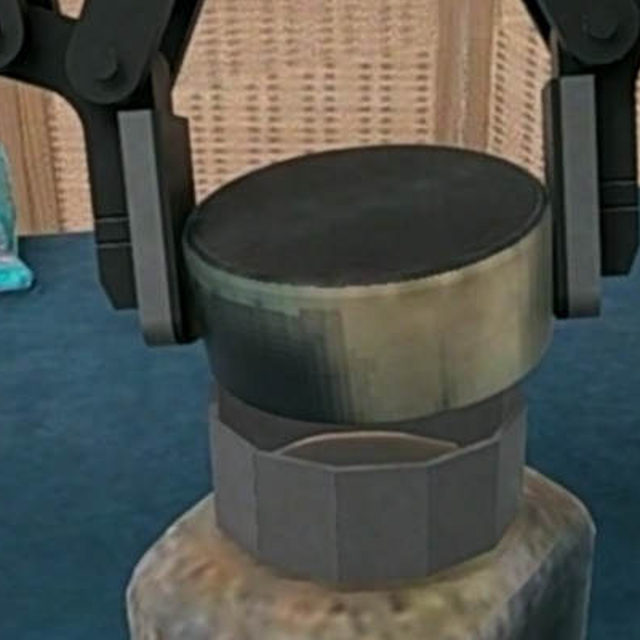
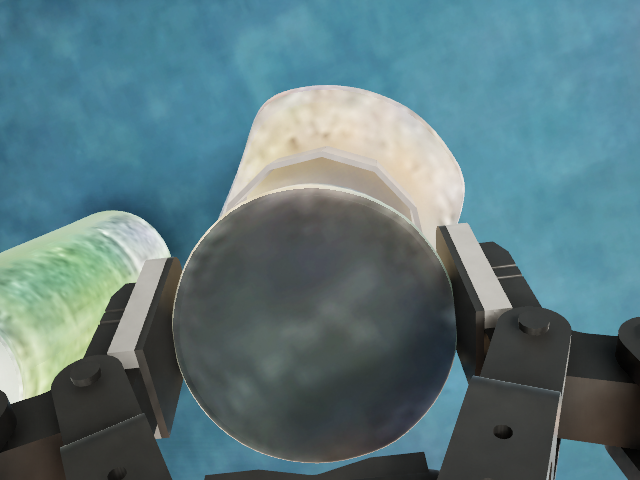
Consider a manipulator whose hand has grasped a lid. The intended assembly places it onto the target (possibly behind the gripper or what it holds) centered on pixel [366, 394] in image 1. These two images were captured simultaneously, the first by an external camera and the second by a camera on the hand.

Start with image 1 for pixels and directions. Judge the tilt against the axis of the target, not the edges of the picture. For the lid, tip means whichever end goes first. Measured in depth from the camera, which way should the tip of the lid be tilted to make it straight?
Toward the camera

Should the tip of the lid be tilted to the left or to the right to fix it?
The tip should be tilted to the left.

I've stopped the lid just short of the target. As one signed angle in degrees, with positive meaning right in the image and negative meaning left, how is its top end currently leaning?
-5°

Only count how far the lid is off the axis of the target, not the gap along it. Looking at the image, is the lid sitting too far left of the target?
No

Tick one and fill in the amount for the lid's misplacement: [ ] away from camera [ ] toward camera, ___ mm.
Away from camera, 9.8 mm

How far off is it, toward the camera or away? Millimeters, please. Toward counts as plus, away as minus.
-9.8 mm
